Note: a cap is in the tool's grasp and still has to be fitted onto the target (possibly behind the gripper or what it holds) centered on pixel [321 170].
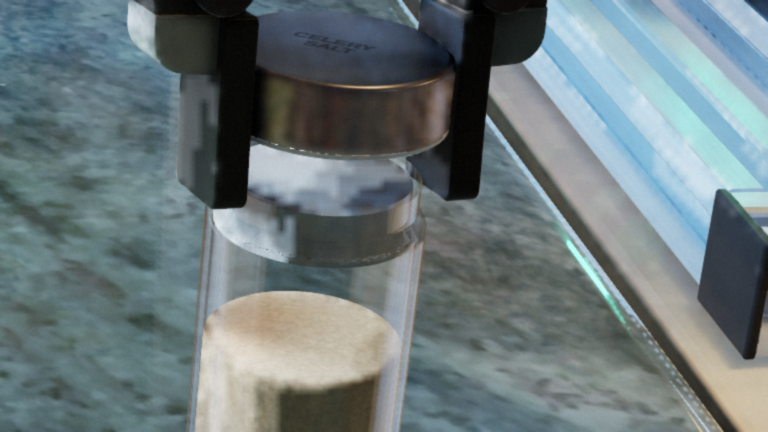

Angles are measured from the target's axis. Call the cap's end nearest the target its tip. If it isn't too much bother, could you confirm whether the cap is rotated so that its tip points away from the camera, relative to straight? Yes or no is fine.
No

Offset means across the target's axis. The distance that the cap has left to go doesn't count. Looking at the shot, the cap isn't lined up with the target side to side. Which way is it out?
Right

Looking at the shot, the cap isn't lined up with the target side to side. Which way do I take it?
Left

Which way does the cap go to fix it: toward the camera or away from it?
Away from the camera, 1.9 mm.

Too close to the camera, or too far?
Too close.

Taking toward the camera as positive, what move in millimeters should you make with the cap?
-1.9 mm
